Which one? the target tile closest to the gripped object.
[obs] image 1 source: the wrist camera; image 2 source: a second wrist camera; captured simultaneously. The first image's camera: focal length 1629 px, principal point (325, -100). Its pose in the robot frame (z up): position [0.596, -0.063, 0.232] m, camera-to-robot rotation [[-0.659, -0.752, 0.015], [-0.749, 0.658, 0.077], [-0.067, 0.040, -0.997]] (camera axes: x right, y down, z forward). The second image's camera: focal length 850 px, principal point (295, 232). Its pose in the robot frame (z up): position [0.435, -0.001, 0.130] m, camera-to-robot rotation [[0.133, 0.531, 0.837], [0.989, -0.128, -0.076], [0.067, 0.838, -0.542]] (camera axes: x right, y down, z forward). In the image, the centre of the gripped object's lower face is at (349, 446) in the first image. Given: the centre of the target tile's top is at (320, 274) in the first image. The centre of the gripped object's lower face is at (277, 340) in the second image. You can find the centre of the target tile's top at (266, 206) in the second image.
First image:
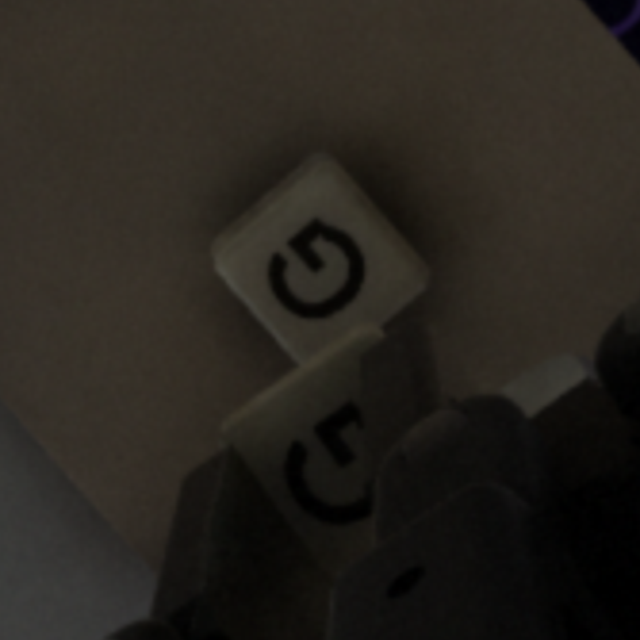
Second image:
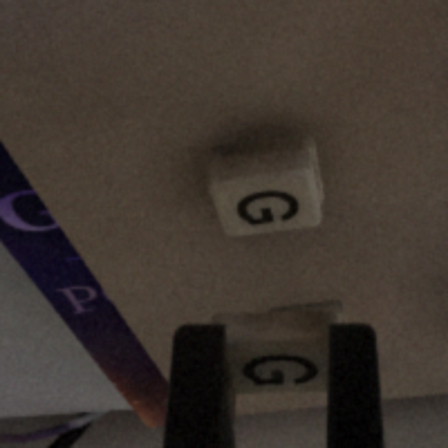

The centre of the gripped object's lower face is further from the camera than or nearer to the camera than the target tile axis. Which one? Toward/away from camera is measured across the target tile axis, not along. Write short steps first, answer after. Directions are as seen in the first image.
The first image: leading end at (349, 446), target tile at (320, 274)
The second image: leading end at (277, 340), target tile at (266, 206)
Let g be the gap along the axis, d the offset away from the first image's camera, and s the offset to the right in the first image
s ≈ 6.7 mm
In the first image it looks 15.5 mm out along the axis: 0.27 g + 0.96 d - 0.06 s = 15.5
In the second image it looks 21.3 mm out along the axis: 0.82 g - 0.4 d - 0.4 s = 21.3
Solving: g = 32.8 mm, d = 7.3 mm
Answer: further
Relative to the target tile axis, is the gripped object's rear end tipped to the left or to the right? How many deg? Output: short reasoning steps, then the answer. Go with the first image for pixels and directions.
Leading end at (349, 446)
10 mm back along its center line: (351, 485)
If it were straight, that would be at (343, 486)
The difference has a component of 7.3 px to the right
At about 10.66 px/mm, that's 7.3 / 10.66 = 0.7 mm
Its rear end leans asin(0.7 / 10) = 4° that way, so its leading end points to the left
Answer: 4° right
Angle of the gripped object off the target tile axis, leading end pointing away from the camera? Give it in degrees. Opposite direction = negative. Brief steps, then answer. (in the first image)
Leading end at (349, 446)
10 mm back along its center line: (351, 485)
If it were straight, that would be at (343, 486)
The difference has a component of 2.6 px nearer to the camera
At about 10.42 px/mm, that's 2.6 / 10.42 = 0.2 mm
Its rear end leans asin(0.2 / 10) = 1° that way, so its leading end points further from the camera
Answer: 1
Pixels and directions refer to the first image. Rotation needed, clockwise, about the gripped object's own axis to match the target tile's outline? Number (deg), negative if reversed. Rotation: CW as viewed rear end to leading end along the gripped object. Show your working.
Across its leading end, its midline runs from (271, 502) to (427, 390)
Matched to the target tile, that would run from (276, 509) to (421, 383)
So it's rolled about 6° clockwise
Answer: -6
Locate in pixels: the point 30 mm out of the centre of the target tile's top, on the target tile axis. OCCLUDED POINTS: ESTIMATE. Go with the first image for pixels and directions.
(300, 353)
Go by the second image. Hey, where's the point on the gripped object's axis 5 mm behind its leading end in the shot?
(277, 369)
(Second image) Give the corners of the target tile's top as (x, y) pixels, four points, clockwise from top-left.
(204, 183), (311, 169), (323, 227), (226, 239)
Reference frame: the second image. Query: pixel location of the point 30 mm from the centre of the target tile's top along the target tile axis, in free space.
(275, 351)
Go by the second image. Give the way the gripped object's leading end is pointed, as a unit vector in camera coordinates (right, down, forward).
[0.00, -0.82, 0.57]
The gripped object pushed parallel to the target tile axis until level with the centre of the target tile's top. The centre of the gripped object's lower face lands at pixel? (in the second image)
(267, 174)
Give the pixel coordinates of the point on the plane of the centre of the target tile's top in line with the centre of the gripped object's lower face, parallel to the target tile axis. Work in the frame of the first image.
(363, 344)
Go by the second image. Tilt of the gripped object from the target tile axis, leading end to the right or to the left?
right
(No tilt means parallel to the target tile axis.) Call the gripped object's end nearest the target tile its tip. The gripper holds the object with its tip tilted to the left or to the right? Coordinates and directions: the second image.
The tip is tilted to the right.
